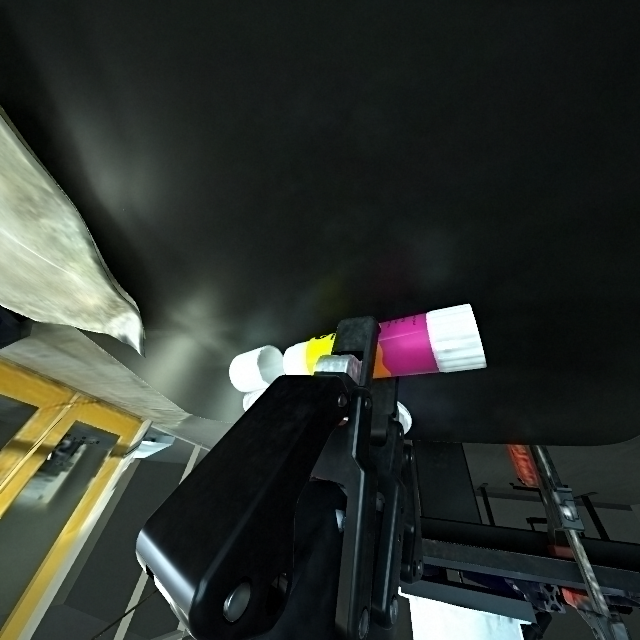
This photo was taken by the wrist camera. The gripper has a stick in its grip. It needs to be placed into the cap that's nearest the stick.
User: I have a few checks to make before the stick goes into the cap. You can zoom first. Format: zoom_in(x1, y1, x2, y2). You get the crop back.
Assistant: zoom_in(240, 260, 450, 470)
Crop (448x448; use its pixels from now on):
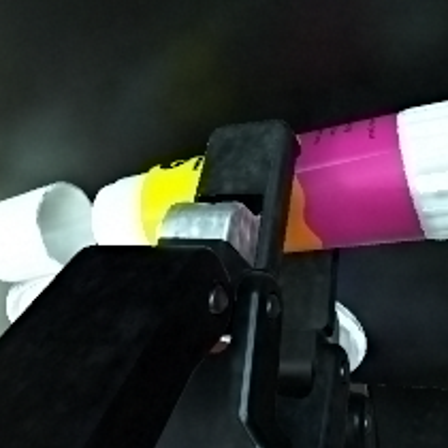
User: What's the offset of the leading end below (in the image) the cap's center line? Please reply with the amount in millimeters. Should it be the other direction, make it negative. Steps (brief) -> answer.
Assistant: Leading end at (115, 221), cap at (69, 225)
Gap along the axis ≈ 19.8 mm
Pushed straight in, it lands at (70, 233)
Its miss has a component of 7.8 px down in the image
Scale that way ≈ 2.97 px/mm
Offset = 7.8 / 2.97 = 2.6 mm
Final answer: 2.6
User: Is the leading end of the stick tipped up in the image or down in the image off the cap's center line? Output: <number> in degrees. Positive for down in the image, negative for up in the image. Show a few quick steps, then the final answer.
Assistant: Leading end at (115, 221)
50 mm back along its center line: (259, 198)
If it were straight, that would be at (258, 185)
The difference has a component of 13.0 px down in the image
At about 3.72 px/mm, that's 13.0 / 3.72 = 3.5 mm
Its rear end leans asin(3.5 / 50) = 4° that way, so its leading end points up in the image
Final answer: -4
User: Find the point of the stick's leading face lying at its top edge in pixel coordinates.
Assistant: (109, 184)
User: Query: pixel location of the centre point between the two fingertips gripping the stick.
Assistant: (280, 171)
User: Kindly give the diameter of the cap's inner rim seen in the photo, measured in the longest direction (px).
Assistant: 83 px
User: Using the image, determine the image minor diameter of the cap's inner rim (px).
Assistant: 57 px
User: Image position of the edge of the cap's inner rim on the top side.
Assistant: (60, 185)
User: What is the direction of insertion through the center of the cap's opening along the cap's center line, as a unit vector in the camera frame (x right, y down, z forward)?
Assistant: [-0.83, 0.29, 0.48]
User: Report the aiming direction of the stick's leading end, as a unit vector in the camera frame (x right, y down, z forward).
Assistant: [-0.83, 0.22, 0.51]
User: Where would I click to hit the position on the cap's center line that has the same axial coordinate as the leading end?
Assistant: (114, 213)
